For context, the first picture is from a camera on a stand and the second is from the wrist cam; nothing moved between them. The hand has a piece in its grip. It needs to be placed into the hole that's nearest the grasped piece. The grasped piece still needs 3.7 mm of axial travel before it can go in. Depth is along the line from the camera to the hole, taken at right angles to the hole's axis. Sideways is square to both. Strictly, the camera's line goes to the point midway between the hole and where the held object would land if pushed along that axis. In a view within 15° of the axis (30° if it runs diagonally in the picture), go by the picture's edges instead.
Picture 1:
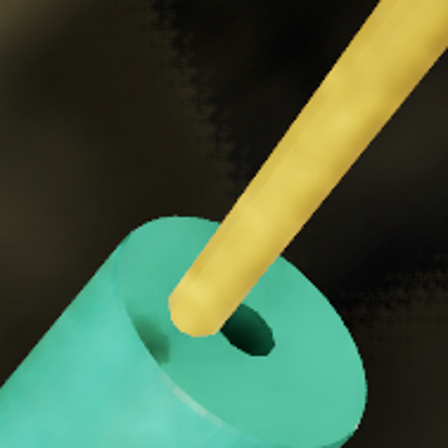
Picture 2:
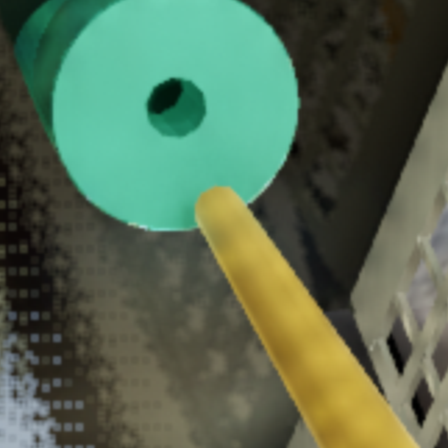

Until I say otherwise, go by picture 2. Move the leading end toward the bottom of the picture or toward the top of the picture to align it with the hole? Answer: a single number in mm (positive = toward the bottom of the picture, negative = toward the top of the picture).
-9
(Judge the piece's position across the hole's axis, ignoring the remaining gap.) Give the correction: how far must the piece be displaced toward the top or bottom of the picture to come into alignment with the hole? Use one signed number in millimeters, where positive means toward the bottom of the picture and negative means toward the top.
-9 mm
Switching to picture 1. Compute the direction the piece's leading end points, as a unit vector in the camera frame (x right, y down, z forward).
[-0.34, 0.58, 0.74]
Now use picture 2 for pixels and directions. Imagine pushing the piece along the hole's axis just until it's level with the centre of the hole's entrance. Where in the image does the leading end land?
(211, 200)
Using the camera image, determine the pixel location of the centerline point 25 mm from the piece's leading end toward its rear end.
(266, 286)
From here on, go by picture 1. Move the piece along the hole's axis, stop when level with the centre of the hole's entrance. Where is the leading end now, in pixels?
(164, 347)
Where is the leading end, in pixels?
(190, 318)
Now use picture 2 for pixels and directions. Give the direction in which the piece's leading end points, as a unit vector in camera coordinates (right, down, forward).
[-0.33, -0.12, 0.94]
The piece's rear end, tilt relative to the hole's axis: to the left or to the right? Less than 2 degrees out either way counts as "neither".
right
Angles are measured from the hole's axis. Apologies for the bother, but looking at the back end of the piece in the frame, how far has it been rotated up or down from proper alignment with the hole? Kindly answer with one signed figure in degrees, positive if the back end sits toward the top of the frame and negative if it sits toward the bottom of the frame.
-8°
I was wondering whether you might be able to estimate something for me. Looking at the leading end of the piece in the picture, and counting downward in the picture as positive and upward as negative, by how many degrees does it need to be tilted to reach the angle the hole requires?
+8°
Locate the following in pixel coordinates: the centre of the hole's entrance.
(176, 107)
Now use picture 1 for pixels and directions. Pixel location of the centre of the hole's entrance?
(244, 328)
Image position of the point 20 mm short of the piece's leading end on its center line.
(312, 157)
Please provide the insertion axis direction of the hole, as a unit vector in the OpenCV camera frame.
[-0.46, 0.62, 0.64]
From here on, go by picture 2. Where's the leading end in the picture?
(216, 206)
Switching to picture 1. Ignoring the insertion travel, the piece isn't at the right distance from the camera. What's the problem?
It's too close to the camera.
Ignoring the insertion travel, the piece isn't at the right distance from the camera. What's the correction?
Move it farther from the camera.
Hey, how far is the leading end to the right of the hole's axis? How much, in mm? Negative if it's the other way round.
-4
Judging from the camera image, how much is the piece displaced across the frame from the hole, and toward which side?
4 mm toward the left
